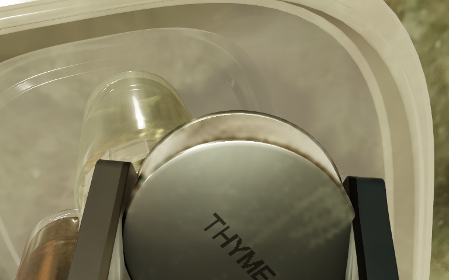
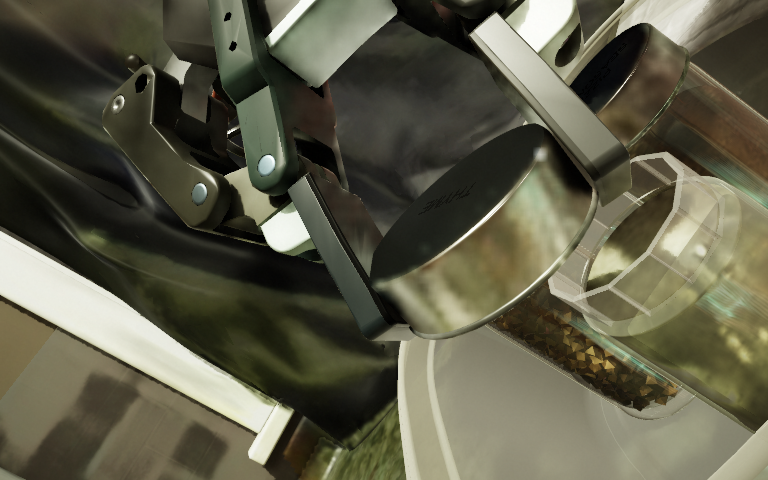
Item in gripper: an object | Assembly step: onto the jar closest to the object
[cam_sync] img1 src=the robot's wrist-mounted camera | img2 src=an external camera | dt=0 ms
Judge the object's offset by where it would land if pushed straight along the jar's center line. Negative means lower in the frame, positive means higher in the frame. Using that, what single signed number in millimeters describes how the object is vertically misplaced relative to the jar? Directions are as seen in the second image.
-17 mm
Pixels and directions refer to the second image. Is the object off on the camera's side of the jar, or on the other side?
the camera's side
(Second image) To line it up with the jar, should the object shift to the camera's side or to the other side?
the other side
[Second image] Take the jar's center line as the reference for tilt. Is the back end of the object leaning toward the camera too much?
Yes
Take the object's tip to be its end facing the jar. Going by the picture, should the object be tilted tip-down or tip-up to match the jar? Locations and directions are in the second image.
tip-up
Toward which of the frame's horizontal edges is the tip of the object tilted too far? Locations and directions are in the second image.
Toward the bottom edge
